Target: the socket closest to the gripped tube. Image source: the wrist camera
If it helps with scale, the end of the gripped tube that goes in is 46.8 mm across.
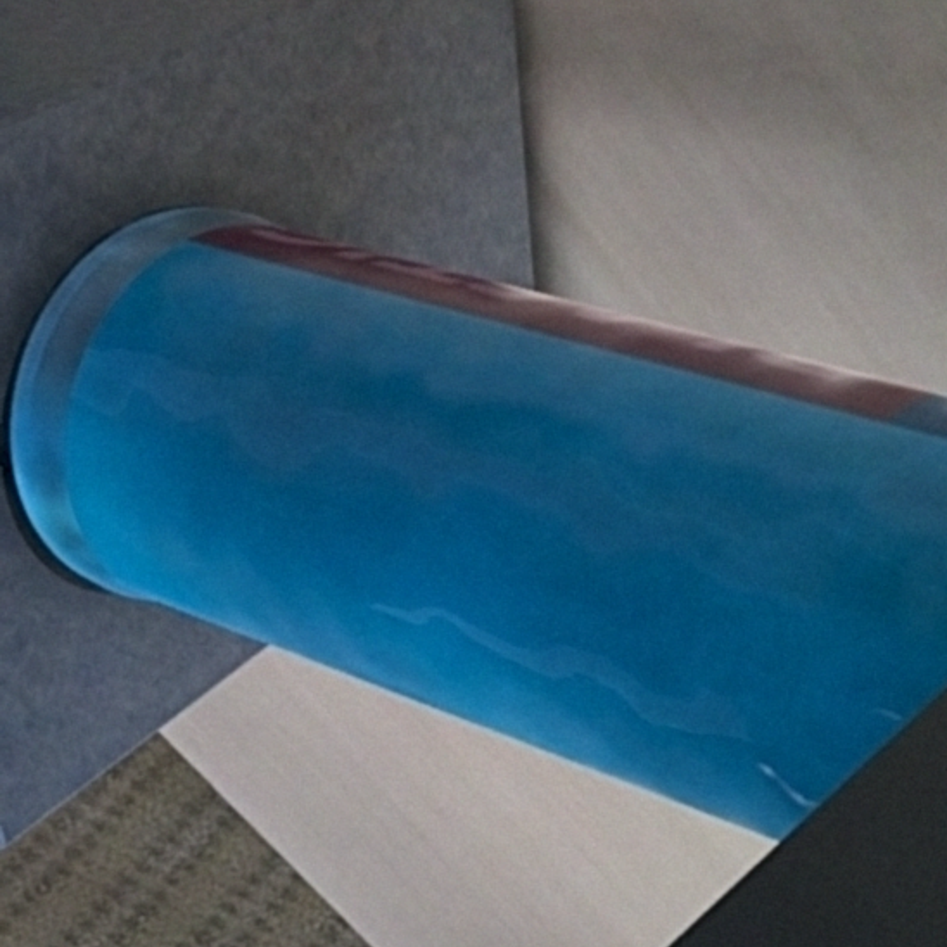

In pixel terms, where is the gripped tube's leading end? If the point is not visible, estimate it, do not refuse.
(175, 399)
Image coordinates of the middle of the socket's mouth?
(167, 402)
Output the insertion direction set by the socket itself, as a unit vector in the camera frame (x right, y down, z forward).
[-0.89, -0.26, 0.37]
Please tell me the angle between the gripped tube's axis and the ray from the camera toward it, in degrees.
43°
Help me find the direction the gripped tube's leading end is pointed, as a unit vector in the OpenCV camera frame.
[-0.86, -0.24, 0.45]
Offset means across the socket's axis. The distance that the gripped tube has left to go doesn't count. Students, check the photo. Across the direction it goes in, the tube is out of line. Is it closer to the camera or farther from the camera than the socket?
Closer
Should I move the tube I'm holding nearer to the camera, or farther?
I should move it farther.
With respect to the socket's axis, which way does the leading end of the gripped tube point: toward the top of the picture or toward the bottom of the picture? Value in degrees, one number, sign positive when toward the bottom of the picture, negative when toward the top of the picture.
1
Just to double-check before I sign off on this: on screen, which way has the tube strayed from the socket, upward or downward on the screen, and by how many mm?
Upward, 0.7 mm
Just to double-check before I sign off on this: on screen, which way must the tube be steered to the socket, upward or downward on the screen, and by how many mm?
Downward, 0.7 mm
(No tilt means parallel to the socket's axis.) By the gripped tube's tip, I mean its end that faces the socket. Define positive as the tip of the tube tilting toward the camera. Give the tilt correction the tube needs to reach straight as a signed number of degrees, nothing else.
5
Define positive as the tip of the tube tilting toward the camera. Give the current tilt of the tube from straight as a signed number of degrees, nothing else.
-5
